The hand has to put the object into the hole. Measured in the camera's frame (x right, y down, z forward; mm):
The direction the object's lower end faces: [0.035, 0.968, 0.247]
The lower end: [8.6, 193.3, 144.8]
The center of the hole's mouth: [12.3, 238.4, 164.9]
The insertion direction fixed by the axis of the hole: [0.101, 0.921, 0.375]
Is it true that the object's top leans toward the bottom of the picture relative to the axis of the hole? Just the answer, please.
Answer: No

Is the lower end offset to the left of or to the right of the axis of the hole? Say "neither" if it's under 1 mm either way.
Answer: Right

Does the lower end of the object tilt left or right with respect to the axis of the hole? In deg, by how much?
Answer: 3.7 deg left

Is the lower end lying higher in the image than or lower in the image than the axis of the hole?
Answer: Lower
